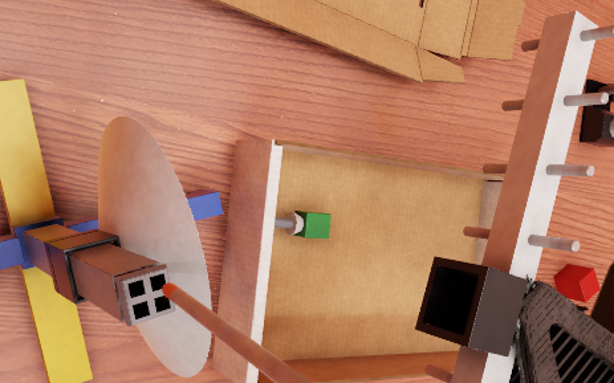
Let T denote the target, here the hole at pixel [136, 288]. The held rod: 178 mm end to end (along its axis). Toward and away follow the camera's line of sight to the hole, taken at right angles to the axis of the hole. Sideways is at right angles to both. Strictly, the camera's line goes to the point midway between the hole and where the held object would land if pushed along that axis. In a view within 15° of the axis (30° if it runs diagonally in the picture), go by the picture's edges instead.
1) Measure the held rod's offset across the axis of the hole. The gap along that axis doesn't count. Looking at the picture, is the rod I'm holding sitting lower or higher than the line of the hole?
higher
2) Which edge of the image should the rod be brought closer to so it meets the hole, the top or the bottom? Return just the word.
bottom
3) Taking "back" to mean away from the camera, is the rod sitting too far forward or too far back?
too far back
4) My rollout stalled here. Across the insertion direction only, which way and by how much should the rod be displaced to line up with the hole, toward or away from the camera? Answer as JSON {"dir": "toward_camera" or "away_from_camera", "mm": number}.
{"dir": "toward_camera", "mm": 3.0}
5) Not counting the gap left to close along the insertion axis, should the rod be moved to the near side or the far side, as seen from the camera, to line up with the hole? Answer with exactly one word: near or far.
near
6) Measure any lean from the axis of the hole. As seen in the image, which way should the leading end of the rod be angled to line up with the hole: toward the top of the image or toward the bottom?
bottom
